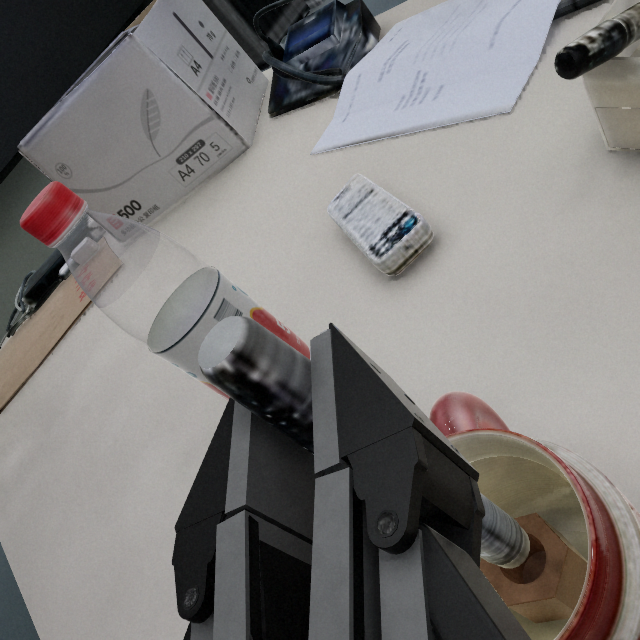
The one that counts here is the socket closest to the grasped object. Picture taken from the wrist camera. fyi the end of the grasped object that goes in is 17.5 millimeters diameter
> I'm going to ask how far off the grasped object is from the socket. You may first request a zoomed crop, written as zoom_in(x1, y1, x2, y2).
zoom_in(480, 480, 640, 640)
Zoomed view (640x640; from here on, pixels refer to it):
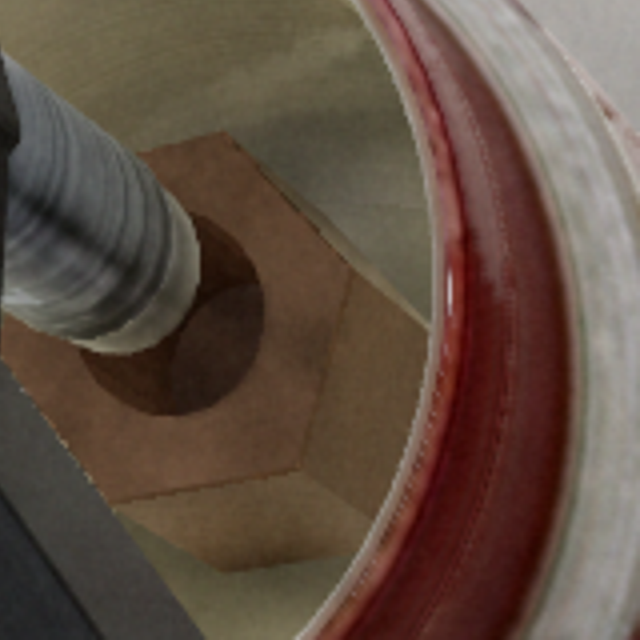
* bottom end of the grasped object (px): (122, 267)
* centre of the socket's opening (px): (165, 310)
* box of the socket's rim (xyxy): [72, 209, 264, 416]
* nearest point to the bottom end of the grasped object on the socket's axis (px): (56, 232)
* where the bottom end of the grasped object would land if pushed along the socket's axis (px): (230, 345)
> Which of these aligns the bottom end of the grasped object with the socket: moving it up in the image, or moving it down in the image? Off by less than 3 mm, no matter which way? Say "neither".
up
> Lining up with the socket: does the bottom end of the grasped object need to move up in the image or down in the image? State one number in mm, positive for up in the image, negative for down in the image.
5
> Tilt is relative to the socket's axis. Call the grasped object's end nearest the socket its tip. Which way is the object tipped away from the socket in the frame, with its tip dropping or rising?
rising
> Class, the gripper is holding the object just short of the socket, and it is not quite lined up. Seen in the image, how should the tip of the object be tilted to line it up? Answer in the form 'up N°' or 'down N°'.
down 2°
